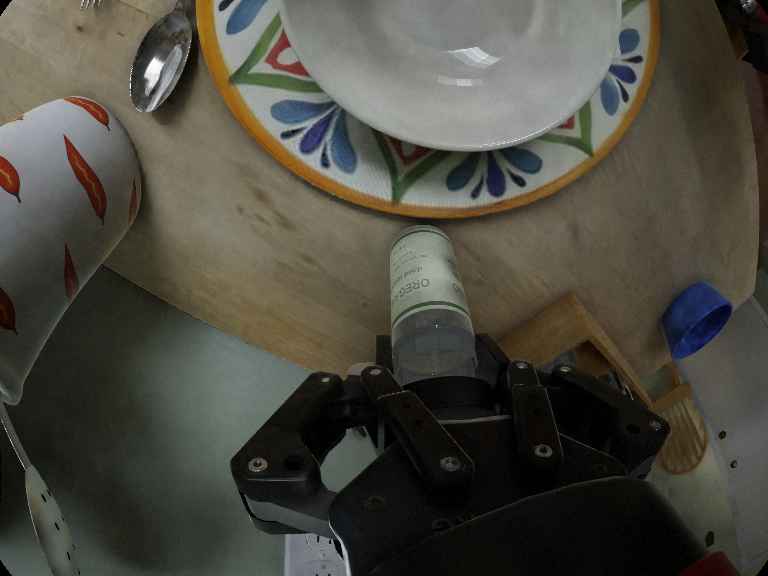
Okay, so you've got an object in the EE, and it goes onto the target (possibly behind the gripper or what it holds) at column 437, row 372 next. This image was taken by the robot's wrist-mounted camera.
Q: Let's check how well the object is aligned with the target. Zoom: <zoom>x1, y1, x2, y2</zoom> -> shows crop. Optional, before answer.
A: <zoom>400, 290, 550, 440</zoom>
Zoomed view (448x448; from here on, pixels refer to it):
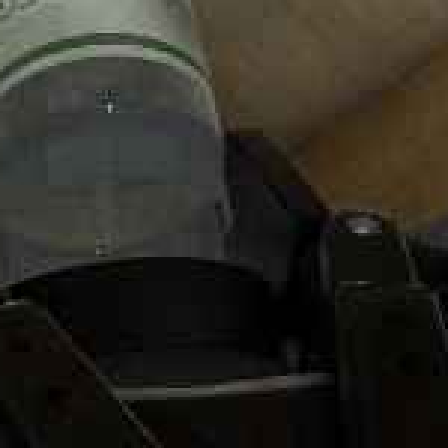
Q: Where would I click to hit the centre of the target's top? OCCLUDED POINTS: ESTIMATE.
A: [111, 246]
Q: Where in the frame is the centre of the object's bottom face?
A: [120, 324]
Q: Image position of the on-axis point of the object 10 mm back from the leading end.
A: [126, 382]
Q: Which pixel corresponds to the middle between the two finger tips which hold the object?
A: [93, 178]
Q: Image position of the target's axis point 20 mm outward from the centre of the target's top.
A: [124, 348]
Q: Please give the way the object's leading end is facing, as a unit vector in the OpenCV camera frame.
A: [-0.02, -0.75, 0.66]
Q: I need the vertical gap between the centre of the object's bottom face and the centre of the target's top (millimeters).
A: 18.4
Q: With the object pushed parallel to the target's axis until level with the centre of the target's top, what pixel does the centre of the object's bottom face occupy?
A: [108, 228]
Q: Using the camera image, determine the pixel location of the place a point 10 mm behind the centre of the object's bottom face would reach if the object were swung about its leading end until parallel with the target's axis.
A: [127, 380]
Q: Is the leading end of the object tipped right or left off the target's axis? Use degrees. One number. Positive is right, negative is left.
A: 1
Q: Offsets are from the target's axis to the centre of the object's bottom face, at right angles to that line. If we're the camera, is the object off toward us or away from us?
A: toward us
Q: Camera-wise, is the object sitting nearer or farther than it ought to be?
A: nearer
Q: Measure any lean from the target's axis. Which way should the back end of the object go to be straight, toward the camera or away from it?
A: Toward the camera, by 5°.
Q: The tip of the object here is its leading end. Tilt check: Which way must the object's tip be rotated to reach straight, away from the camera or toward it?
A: The tip must be rotated 5° away from the camera.
